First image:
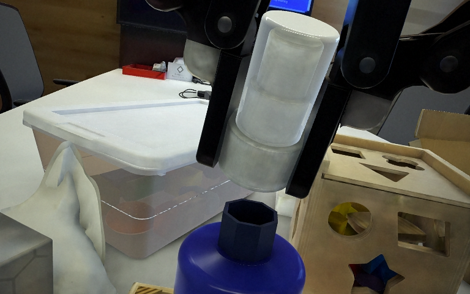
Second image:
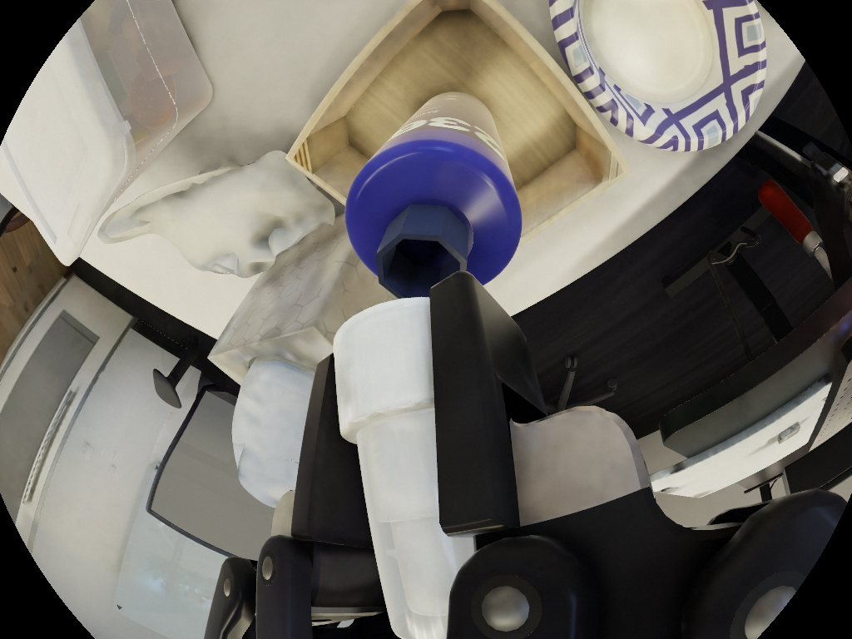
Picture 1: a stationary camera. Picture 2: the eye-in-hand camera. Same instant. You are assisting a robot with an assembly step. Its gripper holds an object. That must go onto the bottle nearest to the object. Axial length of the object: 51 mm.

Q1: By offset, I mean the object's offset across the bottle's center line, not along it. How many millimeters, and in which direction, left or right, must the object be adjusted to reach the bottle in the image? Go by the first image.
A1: 1.3 mm, right
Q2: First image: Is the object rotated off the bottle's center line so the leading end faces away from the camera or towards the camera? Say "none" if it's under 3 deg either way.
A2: Away
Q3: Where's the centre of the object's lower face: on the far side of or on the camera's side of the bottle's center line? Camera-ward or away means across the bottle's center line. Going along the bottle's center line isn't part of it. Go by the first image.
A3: Camera's side
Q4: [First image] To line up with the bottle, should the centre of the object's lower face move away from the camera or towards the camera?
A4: Away
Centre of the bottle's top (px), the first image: x=250, y=211
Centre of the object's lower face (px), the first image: x=255, y=165
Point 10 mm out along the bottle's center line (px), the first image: x=255, y=187
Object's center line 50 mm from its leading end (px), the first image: x=300, y=26
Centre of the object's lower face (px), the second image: x=405, y=341
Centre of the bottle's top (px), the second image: x=420, y=273
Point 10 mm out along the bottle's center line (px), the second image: x=413, y=302
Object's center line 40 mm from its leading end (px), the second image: x=449, y=560
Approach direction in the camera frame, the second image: [0.13, -0.72, 0.68]
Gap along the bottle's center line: 19.1 mm
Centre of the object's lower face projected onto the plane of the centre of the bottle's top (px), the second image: x=419, y=278
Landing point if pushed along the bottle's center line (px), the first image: x=247, y=212
